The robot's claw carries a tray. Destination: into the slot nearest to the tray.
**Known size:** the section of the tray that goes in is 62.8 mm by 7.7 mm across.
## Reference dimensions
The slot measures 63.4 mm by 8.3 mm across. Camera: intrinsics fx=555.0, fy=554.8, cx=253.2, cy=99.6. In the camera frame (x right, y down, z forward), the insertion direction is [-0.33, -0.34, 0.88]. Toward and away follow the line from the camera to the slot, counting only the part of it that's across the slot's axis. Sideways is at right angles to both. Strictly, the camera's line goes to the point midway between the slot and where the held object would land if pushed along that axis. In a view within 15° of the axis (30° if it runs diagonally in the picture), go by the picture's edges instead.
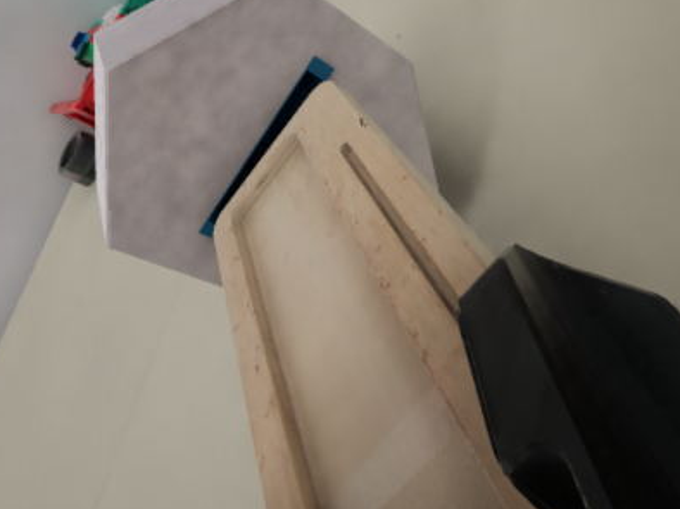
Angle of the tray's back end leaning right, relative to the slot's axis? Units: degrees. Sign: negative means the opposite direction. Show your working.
Leading end at (275, 157)
50 mm back along its center line: (320, 260)
If it were straight, that would be at (350, 248)
The difference has a component of 30.6 px left
At about 4.18 px/mm, that's 30.6 / 4.18 = 7.3 mm
Its back end leans asin(7.3 / 50) = 8° that way, so its leading end points right
Answer: -8
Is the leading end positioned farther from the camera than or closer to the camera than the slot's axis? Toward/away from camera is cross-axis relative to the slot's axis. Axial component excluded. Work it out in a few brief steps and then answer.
Leading end at (275, 157), slot at (265, 151)
Gap along the axis ≈ 15.7 mm
Pushed straight in, it lands at (258, 138)
Its miss has a component of 15.1 px closer to the camera
Scale that way ≈ 2.44 px/mm
Offset = 15.1 / 2.44 = 6.2 mm
Answer: closer
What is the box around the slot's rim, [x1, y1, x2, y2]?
[208, 70, 324, 228]
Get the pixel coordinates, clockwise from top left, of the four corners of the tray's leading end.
(319, 80), (338, 92), (234, 228), (215, 219)
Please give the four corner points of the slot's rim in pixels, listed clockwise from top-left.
(307, 70), (324, 81), (227, 228), (208, 220)
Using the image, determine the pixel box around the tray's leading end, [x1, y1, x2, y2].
[215, 80, 338, 228]
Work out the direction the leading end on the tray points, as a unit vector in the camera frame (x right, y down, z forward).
[-0.18, -0.40, 0.90]
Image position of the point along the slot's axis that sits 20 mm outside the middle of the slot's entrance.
(287, 178)
